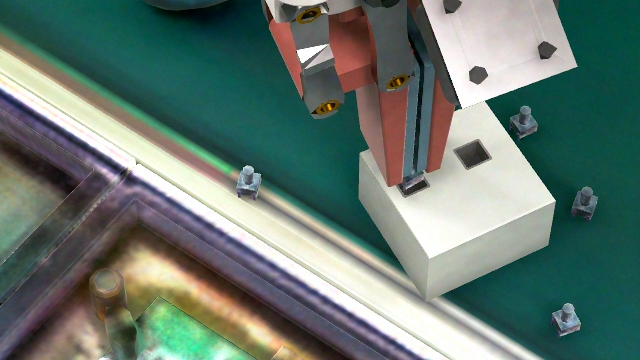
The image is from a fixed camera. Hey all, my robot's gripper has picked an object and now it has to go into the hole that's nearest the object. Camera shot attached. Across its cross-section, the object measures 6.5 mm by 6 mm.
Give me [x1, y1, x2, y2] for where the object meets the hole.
[350, 150, 450, 250]
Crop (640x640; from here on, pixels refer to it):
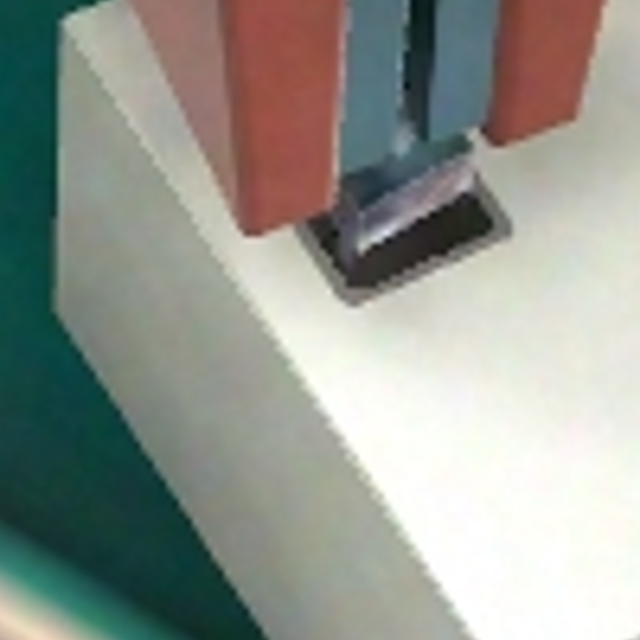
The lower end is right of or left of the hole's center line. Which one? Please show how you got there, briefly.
Lower end at (374, 189), hole at (388, 204)
Gap along the axis ≈ 3.3 mm
Pushed straight in, it lands at (372, 231)
Its miss has a component of 14.3 px left
Scale that way ≈ 22.65 px/mm
Offset = 14.3 / 22.65 = 0.6 mm
Answer: left
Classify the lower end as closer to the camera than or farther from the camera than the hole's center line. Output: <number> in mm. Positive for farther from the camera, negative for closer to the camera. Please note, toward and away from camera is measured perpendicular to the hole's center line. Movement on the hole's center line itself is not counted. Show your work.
Lower end at (374, 189), hole at (388, 204)
Gap along the axis ≈ 3.3 mm
Pushed straight in, it lands at (372, 231)
Its miss has a component of 27.5 px closer to the camera
Scale that way ≈ 18.75 px/mm
Offset = 27.5 / 18.75 = 1.5 mm
Answer: -1.5
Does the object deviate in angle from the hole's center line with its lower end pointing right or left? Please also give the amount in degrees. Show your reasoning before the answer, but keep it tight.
Lower end at (374, 189)
10 mm back along its center line: (382, 71)
If it were straight, that would be at (382, 60)
The difference has a component of 1.3 px right
At about 23.12 px/mm, that's 1.3 / 23.12 = 0.1 mm
Its rear end leans asin(0.1 / 10) = 1° that way, so its lower end points left
Answer: 1 deg left
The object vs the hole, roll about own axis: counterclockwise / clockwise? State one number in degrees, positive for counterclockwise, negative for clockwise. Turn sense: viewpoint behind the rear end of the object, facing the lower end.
5
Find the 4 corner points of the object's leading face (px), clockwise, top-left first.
(279, 181), (401, 111), (469, 197), (347, 268)
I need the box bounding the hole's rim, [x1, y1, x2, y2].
[277, 115, 499, 294]
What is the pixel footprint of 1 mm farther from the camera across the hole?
18.7
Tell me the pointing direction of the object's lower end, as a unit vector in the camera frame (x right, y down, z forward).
[0.00, 0.51, 0.86]
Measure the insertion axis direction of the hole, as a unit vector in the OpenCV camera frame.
[0.00, 0.56, 0.83]
